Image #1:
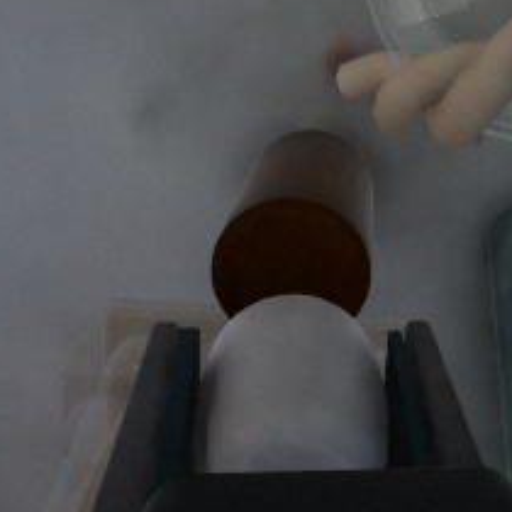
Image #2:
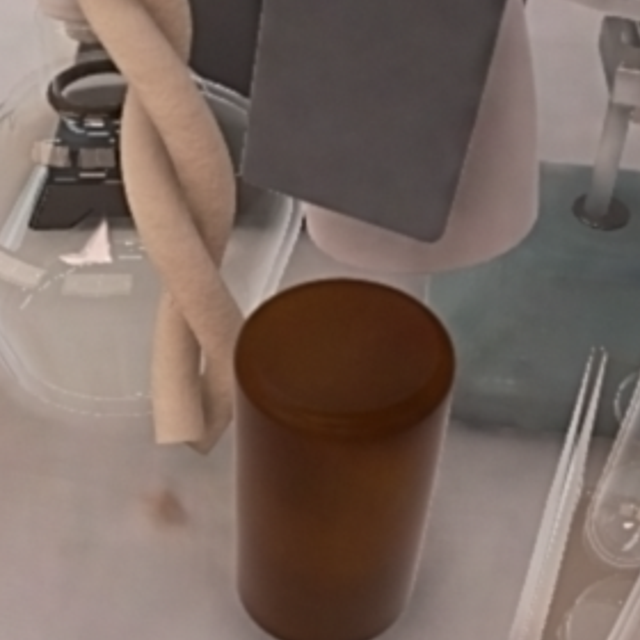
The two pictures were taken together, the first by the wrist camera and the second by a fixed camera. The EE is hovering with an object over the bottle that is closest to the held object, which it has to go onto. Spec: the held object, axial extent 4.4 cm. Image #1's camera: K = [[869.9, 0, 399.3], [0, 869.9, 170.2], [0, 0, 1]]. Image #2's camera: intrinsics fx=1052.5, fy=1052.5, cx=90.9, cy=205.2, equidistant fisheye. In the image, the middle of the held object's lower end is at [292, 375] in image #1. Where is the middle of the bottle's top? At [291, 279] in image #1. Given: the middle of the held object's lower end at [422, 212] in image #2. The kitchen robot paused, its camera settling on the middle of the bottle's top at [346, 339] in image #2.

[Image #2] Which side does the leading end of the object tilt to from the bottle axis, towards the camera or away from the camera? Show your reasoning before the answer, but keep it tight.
Leading end at [422, 212]
10 mm back along its center line: [416, 140]
If it were straight, that would be at [428, 144]
The difference has a component of 4.6 px away from the camera
At about 4.34 px/mm, that's 4.6 / 4.34 = 1.1 mm
Its rear end leans asin(1.1 / 10) = 6° that way, so its leading end points towards the camera
Answer: Towards
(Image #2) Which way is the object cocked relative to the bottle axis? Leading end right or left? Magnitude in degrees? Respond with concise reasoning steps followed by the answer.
Leading end at [422, 212]
10 mm back along its center line: [416, 140]
If it were straight, that would be at [428, 144]
The difference has a component of 12.0 px left
At about 8.18 px/mm, that's 12.0 / 8.18 = 1.5 mm
Its rear end leans asin(1.5 / 10) = 9° that way, so its leading end points right
Answer: Right, 9°
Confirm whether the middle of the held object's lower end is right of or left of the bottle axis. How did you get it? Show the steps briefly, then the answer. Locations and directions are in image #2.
Leading end at [422, 212], bottle at [346, 339]
Gap along the axis ≈ 22.1 mm
Pushed straight on, it lands at [407, 343]
Its miss has a component of 60.6 px right
Scale that way ≈ 7.15 px/mm
Offset = 60.6 / 7.15 = 8.5 mm
Answer: Right
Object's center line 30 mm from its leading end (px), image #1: [292, 453]
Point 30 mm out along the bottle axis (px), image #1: [276, 355]
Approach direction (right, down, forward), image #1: [-0.04, -0.29, 0.96]
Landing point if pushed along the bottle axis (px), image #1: [301, 318]
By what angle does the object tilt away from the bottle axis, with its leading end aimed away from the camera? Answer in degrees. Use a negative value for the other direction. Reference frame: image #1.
10
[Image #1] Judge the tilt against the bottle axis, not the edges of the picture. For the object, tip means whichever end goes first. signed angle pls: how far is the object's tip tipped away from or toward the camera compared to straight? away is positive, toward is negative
+10°
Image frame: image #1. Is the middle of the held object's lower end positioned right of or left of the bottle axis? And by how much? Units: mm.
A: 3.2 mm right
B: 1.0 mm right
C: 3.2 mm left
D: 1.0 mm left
A
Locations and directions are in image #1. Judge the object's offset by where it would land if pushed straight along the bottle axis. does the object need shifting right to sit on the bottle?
no
